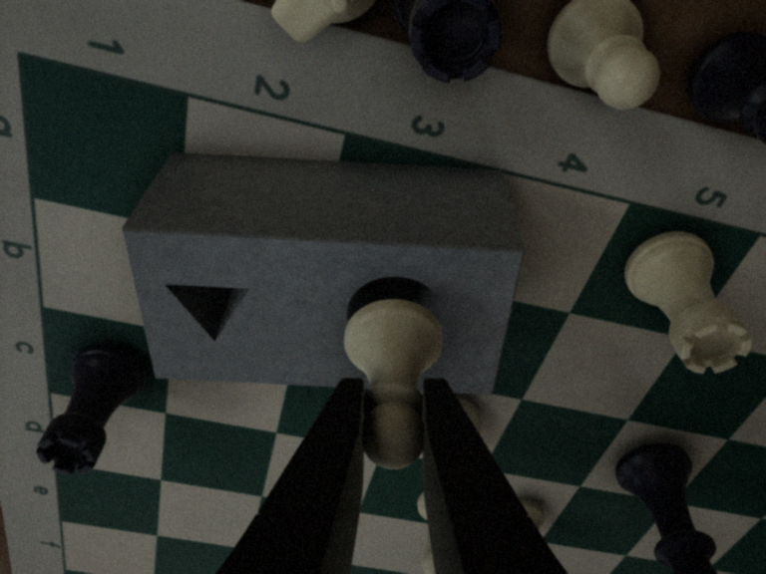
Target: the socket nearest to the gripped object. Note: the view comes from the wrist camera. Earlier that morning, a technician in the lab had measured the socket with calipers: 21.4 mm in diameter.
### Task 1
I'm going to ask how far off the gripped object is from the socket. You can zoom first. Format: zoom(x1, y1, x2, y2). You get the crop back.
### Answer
zoom(230, 200, 530, 500)
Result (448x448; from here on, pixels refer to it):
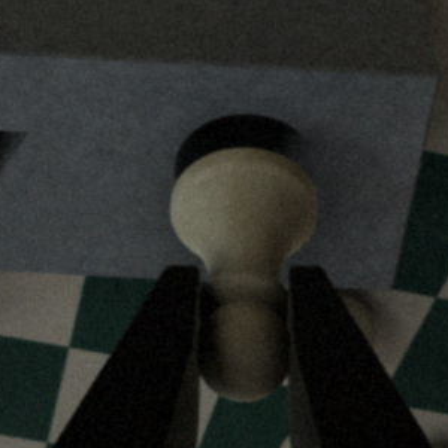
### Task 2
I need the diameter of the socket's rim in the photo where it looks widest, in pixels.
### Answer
142 px
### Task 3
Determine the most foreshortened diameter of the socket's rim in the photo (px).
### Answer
110 px
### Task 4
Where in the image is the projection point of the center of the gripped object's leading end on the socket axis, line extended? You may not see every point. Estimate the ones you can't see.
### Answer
(245, 213)
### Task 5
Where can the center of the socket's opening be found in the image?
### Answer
(245, 171)
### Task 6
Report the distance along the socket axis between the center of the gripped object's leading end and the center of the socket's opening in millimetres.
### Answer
9 mm
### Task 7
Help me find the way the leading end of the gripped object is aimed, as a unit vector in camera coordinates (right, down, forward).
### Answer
[0.01, -0.62, 0.78]
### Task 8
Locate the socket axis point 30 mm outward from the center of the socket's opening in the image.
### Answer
(245, 322)
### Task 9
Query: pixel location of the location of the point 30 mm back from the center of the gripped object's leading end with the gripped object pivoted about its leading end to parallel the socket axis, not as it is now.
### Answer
(243, 369)
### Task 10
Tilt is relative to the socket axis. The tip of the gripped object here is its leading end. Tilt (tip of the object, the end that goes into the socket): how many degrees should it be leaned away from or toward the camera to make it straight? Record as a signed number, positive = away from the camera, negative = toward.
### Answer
2°
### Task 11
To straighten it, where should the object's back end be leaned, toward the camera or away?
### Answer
It should be leaned toward the camera.
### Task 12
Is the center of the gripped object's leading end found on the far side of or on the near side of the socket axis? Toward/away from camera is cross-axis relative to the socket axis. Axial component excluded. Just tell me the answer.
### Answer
Near side
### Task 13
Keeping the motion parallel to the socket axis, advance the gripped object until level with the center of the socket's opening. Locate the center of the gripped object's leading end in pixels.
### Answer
(244, 158)
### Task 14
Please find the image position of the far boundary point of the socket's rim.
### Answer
(245, 224)
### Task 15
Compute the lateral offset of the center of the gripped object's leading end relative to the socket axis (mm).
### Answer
3 mm
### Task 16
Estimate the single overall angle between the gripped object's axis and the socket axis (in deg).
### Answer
2°
